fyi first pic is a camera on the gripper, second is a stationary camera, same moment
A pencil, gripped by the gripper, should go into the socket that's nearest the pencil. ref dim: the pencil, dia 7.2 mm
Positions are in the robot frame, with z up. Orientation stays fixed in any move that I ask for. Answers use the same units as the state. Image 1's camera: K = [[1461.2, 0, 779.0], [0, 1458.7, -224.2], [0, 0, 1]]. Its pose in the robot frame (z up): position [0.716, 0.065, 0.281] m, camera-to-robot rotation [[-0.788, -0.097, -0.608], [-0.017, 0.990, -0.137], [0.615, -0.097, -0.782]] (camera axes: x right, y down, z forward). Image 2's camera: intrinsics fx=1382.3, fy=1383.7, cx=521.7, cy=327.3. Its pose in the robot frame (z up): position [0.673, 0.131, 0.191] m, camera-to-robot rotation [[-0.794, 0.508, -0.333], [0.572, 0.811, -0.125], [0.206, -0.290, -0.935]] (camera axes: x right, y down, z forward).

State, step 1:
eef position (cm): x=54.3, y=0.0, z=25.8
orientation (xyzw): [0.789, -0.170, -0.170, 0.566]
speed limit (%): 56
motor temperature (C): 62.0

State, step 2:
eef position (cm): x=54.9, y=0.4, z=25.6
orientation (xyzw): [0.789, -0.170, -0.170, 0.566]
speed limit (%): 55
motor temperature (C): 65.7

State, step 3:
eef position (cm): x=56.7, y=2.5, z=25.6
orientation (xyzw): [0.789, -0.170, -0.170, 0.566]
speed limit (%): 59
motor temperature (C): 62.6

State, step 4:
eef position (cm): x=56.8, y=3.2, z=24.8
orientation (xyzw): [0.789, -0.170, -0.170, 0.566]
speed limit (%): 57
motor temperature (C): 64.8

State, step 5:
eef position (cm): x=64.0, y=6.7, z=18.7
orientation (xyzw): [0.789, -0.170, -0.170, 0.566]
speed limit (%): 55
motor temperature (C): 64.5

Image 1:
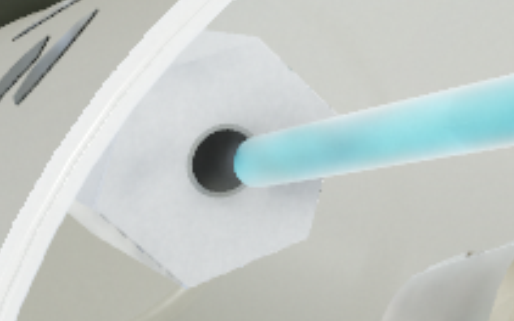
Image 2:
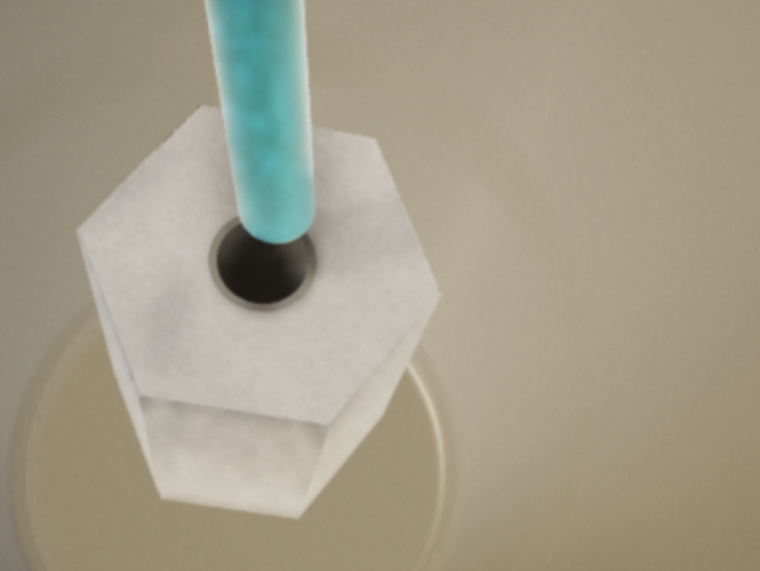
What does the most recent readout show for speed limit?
55%
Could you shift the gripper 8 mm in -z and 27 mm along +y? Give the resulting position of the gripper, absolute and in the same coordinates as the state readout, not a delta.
x=64.0, y=9.4, z=17.9
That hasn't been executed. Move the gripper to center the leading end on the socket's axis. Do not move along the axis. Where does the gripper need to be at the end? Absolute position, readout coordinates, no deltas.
x=64.2, y=6.8, z=18.7
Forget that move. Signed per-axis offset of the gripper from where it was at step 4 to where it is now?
x=7.2, y=3.5, z=-6.1
